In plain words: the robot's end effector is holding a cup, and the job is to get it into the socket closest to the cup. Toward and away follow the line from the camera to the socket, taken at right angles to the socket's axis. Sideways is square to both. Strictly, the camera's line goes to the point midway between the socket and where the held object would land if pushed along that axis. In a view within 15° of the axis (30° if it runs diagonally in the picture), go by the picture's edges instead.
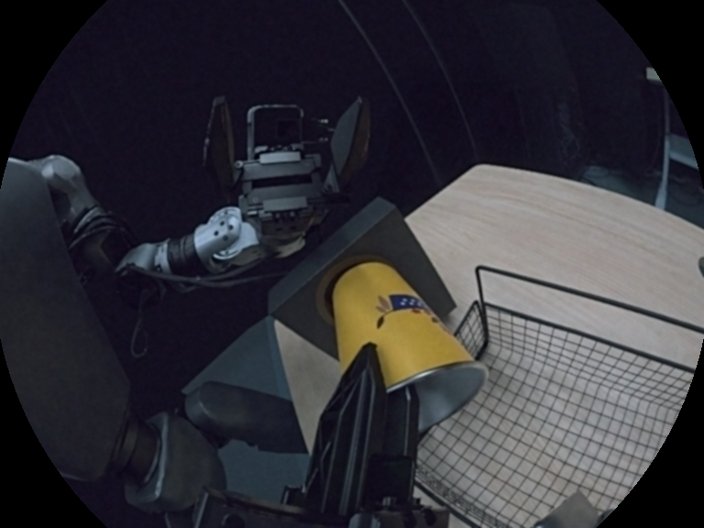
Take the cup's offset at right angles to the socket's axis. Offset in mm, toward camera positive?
6 mm
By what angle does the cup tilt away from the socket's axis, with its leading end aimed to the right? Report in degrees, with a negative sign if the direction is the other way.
4.8
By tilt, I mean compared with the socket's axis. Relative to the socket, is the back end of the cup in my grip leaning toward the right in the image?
No
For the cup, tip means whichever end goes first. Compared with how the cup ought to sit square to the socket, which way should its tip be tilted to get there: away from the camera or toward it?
Away from the camera
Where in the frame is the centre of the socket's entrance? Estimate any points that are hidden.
(359, 295)
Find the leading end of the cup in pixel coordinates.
(367, 291)
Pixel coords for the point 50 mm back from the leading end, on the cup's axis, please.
(386, 334)
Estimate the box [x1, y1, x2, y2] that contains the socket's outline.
[324, 262, 393, 323]
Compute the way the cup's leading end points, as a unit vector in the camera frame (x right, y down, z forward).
[-0.22, -0.51, 0.83]
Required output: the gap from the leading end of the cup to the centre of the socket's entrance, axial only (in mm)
7 mm
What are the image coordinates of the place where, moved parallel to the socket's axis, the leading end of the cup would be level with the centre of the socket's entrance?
(364, 287)
